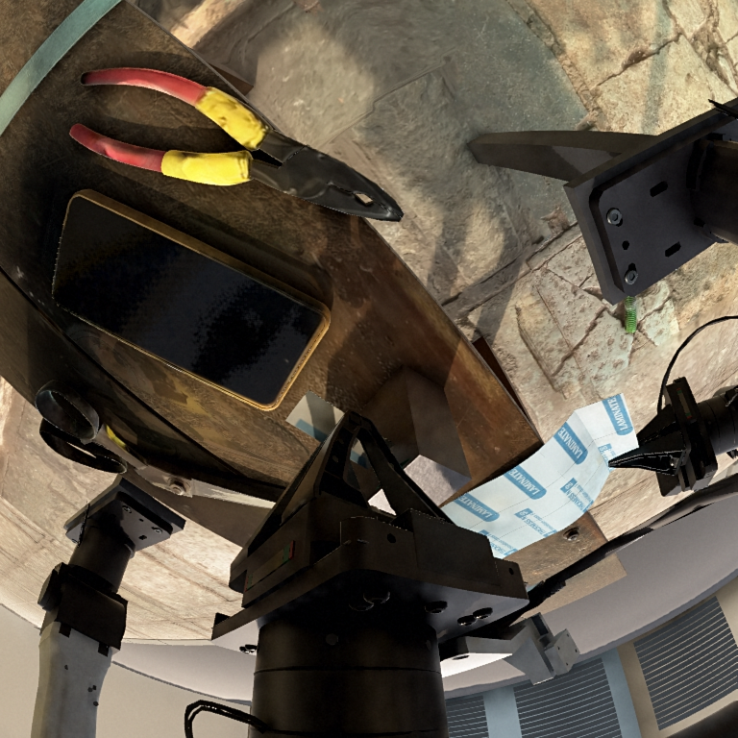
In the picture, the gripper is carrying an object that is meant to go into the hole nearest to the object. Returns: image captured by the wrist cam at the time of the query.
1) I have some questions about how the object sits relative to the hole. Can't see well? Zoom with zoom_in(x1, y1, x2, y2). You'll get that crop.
zoom_in(280, 350, 460, 530)
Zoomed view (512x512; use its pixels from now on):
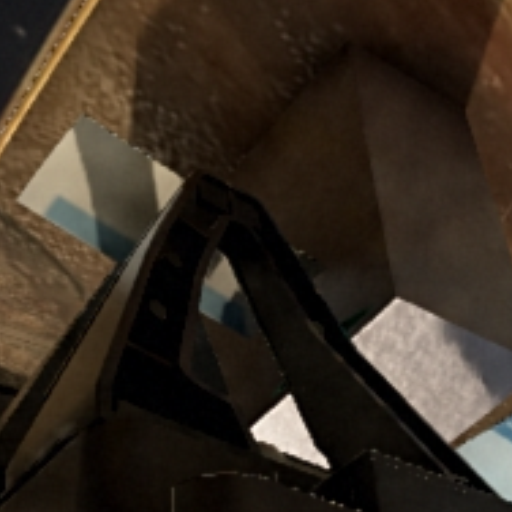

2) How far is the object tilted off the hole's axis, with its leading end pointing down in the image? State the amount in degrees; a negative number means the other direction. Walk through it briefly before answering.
Leading end at (288,302)
50 mm back along its center line: (49,155)
If it were straight, that would be at (39,183)
The difference has a component of 29.5 px up in the image
At about 6.04 px/mm, that's 29.5 / 6.04 = 4.9 mm
Its rear end leans asin(4.9 / 50) = 6° that way, so its leading end points down in the image
Answer: +6

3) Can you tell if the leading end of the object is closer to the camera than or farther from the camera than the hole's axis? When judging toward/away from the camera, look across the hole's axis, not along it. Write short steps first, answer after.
Leading end at (288,302), hole at (320,347)
Gap along the axis ≈ 1.0 mm
Pushed straight in, it lands at (292,304)
Its miss has a component of 43.0 px farther from the camera
Scale that way ≈ 2.79 px/mm
Offset = 43.0 / 2.79 = 15.4 mm
Answer: Farther

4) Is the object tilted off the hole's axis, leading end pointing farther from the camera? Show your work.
If it were straight, the object would be seen about 63° from end-on
It's seen about 67° from end-on
Its rear end leans 67 - 63 = 4° farther from the camera, so its leading end points closer to the camera
Answer: No
